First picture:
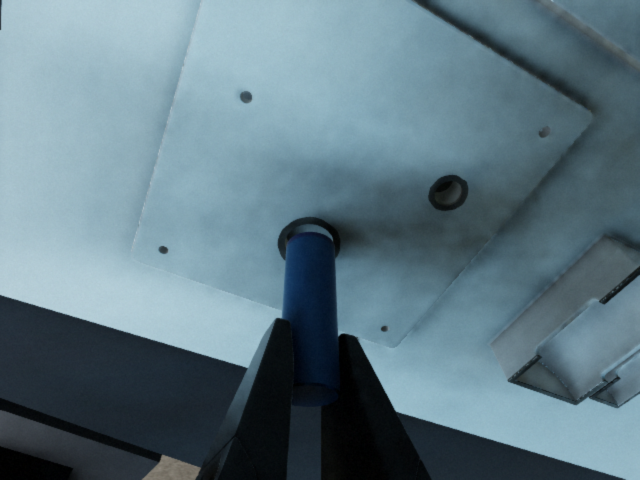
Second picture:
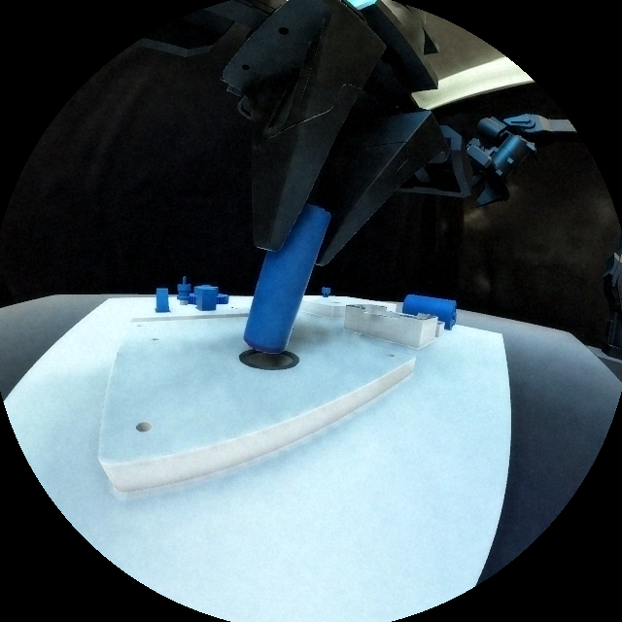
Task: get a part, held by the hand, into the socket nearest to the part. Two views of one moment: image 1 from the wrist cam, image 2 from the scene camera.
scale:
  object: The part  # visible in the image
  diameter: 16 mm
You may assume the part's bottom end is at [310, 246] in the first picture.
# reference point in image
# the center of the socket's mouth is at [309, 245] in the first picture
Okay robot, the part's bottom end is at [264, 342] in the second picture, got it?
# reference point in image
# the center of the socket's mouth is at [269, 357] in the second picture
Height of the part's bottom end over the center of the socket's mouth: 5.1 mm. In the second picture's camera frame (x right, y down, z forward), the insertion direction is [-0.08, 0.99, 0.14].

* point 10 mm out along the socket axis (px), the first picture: [309, 262]
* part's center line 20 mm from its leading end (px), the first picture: [309, 297]
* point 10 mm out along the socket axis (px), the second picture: [270, 330]
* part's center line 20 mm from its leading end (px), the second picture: [280, 290]
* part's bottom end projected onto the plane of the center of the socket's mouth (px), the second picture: [264, 355]
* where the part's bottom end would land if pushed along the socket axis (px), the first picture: [310, 238]

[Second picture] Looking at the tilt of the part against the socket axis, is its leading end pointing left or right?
left

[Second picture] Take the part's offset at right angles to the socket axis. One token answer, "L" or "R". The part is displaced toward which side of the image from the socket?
L

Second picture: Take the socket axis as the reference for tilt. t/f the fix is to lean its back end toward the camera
false

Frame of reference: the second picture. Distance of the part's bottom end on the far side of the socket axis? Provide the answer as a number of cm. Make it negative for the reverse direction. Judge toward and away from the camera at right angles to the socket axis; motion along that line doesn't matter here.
0.2

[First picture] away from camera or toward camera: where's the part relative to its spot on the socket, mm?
toward camera, 3 mm

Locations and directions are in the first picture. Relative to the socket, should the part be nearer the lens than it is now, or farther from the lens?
Farther
